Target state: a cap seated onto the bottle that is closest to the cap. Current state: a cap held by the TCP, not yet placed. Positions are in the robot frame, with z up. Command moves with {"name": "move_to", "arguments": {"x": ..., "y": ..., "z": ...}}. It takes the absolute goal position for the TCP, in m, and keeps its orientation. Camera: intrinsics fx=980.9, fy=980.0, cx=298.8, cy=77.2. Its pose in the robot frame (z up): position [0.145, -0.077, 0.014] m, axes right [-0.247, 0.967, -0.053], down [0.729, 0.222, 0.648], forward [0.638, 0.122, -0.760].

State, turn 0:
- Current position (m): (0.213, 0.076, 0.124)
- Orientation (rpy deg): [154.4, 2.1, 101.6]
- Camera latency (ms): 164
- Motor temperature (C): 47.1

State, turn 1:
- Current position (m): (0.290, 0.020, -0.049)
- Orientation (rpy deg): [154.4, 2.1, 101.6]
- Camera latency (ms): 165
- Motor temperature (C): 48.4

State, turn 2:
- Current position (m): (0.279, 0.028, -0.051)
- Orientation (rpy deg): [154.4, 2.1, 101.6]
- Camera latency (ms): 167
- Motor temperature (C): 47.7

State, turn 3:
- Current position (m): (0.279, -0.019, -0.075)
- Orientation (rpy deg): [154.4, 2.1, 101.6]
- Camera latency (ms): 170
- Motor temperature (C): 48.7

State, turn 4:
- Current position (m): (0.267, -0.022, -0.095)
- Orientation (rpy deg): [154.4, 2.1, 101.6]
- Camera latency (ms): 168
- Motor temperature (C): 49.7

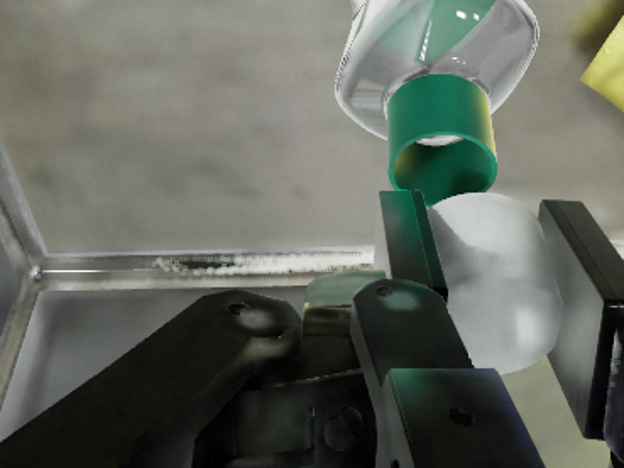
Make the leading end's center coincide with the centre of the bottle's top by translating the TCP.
{"name": "move_to", "arguments": {"x": 0.271, "y": -0.025, "z": -0.115}}

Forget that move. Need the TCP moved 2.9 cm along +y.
{"name": "move_to", "arguments": {"x": 0.267, "y": 0.007, "z": -0.095}}

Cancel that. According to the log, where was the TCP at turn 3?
(0.279, -0.019, -0.075)
